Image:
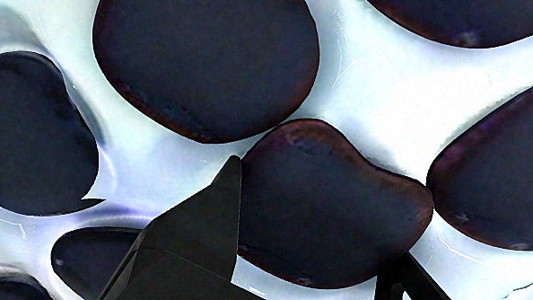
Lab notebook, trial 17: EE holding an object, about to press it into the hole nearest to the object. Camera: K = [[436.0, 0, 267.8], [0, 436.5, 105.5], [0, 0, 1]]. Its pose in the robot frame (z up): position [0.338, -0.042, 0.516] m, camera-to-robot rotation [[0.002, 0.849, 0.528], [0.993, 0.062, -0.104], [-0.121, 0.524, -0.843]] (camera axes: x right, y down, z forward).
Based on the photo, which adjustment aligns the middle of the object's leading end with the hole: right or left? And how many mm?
Right, 0.8 mm

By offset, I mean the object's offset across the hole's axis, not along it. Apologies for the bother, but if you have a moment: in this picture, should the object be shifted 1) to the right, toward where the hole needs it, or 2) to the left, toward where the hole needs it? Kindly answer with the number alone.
1

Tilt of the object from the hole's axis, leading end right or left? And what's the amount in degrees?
Left, 0.6°

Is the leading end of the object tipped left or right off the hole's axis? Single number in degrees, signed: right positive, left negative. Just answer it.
-0.6

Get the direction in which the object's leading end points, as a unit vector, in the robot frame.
[0.03, -0.01, -1.00]

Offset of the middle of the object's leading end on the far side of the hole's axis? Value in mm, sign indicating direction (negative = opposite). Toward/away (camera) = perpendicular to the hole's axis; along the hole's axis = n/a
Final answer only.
-26.2

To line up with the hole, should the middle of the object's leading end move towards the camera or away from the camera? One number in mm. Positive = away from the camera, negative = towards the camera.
26.2

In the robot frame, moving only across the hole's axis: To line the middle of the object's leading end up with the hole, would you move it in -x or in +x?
+x

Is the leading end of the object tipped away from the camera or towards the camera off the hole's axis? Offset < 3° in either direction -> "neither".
neither

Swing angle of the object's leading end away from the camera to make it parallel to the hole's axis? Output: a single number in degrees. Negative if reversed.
-1.5

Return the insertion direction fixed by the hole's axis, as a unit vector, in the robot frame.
[0.00, 0.00, -1.00]

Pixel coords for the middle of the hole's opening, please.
(317, 245)

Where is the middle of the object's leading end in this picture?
(316, 211)

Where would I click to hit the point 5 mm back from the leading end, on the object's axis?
(316, 220)

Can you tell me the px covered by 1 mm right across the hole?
2.3

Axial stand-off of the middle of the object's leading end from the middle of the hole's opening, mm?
5.4 mm

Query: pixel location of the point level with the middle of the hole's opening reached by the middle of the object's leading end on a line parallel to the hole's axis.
(317, 201)
